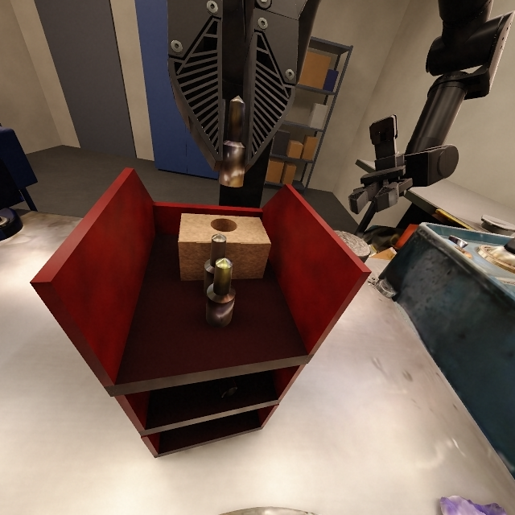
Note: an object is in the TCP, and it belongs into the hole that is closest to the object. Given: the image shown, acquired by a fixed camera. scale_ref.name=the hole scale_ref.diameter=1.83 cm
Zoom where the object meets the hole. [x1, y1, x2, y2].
[140, 70, 380, 310]
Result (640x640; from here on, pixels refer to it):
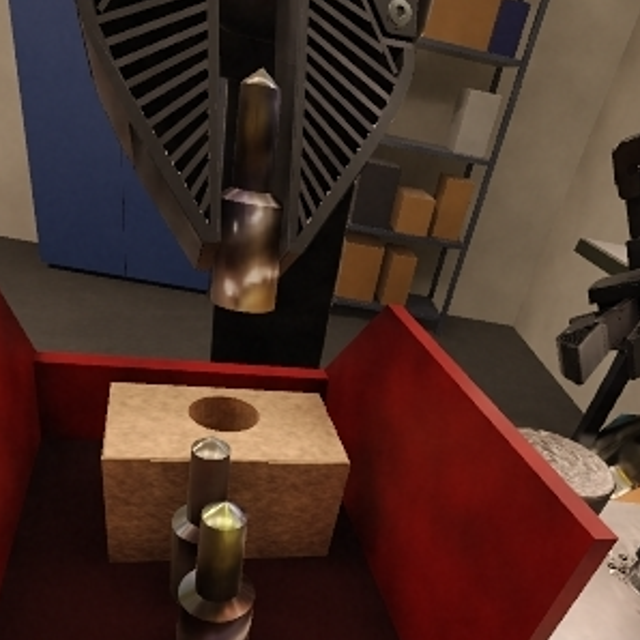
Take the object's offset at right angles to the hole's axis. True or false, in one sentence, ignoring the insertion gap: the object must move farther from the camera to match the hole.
False, it must not move farther from the camera.
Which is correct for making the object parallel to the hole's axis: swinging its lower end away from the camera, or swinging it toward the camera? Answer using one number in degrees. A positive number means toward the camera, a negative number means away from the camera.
-6
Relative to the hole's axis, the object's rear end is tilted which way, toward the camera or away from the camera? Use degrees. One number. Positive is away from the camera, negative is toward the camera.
6
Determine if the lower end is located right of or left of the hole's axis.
right
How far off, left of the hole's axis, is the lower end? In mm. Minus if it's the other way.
-2
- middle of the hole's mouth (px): (224, 413)
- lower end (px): (243, 303)
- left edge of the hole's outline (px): (188, 409)
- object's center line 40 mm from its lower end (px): (260, 97)
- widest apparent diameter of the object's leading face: 64 px
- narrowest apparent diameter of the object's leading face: 16 px
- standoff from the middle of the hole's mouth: 27 mm
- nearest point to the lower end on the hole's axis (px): (233, 309)
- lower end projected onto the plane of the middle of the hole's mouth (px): (233, 405)
